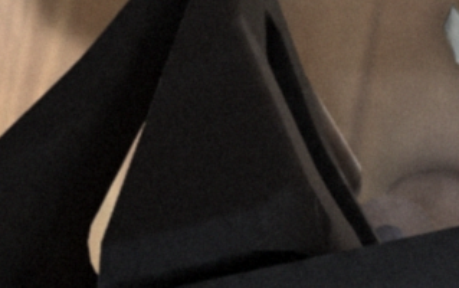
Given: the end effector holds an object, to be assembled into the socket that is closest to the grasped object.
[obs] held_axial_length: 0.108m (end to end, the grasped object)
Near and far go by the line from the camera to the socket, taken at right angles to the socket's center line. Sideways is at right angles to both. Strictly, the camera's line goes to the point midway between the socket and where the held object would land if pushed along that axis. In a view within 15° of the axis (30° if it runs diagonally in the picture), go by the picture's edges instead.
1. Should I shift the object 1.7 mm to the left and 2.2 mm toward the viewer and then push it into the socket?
Yes. It's already straight, so go ahead.

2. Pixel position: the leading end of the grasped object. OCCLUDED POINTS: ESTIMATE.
(355, 190)

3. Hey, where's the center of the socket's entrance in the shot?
(384, 245)

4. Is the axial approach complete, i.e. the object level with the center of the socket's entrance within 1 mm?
no

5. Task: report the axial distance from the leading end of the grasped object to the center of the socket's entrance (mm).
16.8 mm

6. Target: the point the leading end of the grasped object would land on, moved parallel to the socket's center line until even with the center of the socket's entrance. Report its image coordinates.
(385, 232)
